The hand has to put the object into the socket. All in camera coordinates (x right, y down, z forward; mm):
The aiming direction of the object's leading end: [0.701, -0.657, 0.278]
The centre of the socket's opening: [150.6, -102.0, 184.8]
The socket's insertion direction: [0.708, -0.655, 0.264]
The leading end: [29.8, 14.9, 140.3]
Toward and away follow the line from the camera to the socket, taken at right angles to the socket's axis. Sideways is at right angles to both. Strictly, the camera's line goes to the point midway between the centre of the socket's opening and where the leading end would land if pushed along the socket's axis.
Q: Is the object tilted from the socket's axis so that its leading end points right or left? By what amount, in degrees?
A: left, 1 degree

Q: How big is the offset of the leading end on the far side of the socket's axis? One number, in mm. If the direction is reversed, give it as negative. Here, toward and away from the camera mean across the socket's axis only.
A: 2.2

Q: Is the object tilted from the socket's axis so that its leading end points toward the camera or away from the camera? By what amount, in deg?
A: away, 1 degree

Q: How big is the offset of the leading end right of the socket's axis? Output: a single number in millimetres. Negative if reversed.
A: 3.5
